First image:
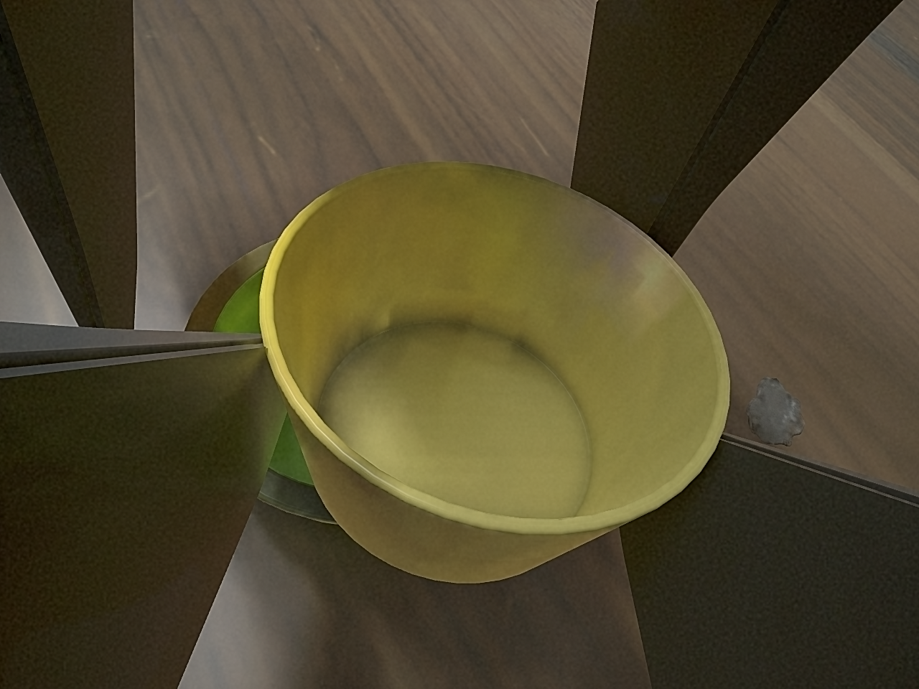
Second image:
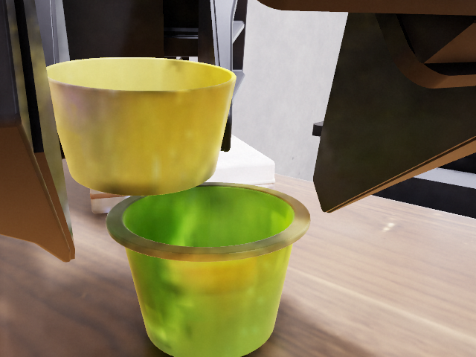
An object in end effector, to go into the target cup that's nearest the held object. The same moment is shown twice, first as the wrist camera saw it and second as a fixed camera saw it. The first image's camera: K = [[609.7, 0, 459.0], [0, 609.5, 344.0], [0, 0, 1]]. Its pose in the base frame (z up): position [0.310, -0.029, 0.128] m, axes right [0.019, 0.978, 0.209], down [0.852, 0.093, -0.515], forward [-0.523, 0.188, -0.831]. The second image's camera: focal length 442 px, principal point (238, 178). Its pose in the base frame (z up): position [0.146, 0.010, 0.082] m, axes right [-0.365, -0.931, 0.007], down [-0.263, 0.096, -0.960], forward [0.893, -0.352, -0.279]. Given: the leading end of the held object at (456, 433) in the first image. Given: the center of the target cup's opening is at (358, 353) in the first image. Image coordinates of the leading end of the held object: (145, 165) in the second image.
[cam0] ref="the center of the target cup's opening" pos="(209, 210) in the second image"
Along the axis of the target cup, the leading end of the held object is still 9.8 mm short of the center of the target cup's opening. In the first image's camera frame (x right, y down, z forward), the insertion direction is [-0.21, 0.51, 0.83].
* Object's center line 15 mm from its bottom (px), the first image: (479, 373)
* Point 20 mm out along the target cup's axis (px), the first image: (369, 282)
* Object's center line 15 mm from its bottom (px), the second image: (143, 117)
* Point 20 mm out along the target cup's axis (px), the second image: (208, 140)
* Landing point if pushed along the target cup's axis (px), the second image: (146, 196)
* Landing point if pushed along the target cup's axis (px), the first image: (443, 458)

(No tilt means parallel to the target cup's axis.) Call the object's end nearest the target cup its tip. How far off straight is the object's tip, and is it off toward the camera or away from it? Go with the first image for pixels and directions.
7°, toward the camera

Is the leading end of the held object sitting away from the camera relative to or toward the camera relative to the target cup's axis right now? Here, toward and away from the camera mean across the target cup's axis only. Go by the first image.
Toward

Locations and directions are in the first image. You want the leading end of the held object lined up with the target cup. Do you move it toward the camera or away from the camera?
Away
